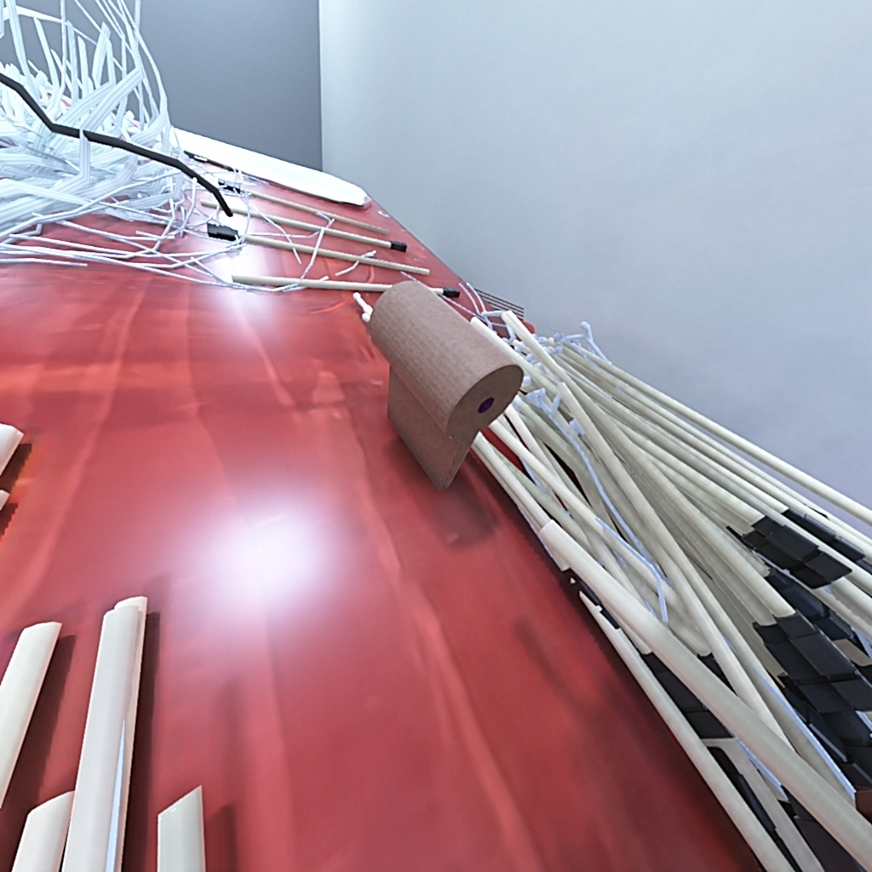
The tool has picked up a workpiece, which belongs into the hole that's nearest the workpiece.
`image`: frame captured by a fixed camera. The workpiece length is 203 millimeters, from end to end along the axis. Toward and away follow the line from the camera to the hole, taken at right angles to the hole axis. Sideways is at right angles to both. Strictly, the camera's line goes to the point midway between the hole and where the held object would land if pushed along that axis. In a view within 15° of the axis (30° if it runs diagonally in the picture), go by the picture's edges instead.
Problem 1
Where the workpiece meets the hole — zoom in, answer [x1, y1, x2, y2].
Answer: [360, 340, 660, 640]
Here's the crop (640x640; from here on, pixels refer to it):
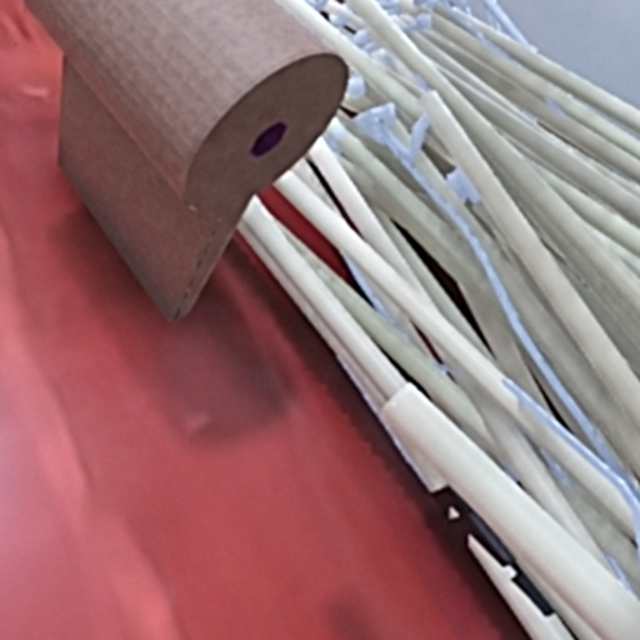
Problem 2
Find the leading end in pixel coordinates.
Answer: [394, 397]
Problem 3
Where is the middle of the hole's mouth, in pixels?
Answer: [268, 139]
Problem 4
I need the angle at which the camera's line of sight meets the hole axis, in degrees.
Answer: 65.7°
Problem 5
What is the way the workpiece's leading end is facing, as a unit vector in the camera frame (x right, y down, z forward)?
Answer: [-0.59, -0.62, 0.52]
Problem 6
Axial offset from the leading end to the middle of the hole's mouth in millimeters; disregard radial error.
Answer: 35.1 mm
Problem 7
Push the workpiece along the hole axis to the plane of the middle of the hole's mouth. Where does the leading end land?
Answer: [214, 188]
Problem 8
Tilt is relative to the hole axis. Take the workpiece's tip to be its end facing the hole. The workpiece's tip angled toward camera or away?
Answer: away
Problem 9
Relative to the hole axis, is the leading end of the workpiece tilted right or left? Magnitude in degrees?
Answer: left, 5.5°
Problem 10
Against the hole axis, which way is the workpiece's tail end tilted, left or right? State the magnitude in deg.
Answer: right, 5.5°
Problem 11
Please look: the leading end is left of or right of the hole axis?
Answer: left
